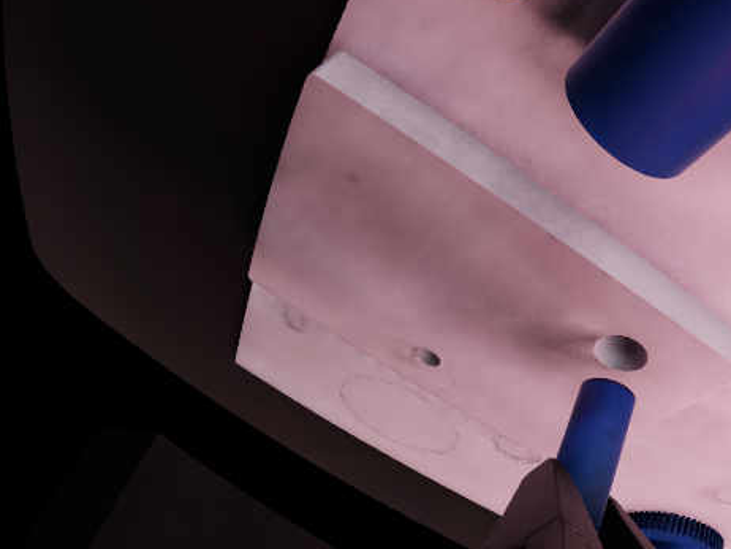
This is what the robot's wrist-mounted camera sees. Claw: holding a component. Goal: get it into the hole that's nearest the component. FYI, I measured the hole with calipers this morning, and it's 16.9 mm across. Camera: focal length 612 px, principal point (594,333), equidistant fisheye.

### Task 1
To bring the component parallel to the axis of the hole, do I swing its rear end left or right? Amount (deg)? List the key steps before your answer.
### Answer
Leading end at (608,393)
20 mm back along its center line: (588,457)
If it were straight, that would be at (591,455)
The difference has a component of 2.5 px left
At about 3.91 px/mm, that's 2.5 / 3.91 = 0.6 mm
Its rear end leans asin(0.6 / 20) = 2° that way, so its leading end points right
So: Right, 2°

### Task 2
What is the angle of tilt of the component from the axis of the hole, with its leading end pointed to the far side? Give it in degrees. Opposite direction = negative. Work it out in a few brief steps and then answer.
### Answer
If it were straight, the component would be seen about 56° from end-on
It's seen about 60° from end-on
Its rear end leans 60 - 56 = 4° to the far side, so its leading end points to the near side
So: -4

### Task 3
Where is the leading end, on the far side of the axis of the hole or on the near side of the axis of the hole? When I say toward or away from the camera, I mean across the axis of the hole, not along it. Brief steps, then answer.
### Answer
Leading end at (608,393), hole at (620,354)
Gap along the axis ≈ 21.8 mm
Pushed straight in, it lands at (624,334)
Its miss has a component of 20.3 px to the near side
Scale that way ≈ 2.09 px/mm
Offset = 20.3 / 2.09 = 9.7 mm
So: Near side

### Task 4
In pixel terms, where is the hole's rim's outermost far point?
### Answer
(616,369)

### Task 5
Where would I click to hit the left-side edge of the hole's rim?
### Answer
(593,346)

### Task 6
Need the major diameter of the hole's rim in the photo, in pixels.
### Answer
54 px

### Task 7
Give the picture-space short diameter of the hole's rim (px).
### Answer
34 px

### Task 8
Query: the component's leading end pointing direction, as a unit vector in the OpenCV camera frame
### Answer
[0.27, -0.77, 0.58]

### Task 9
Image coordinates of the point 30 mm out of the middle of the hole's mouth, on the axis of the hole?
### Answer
(598,435)

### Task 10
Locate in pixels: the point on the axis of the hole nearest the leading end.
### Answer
(605,411)
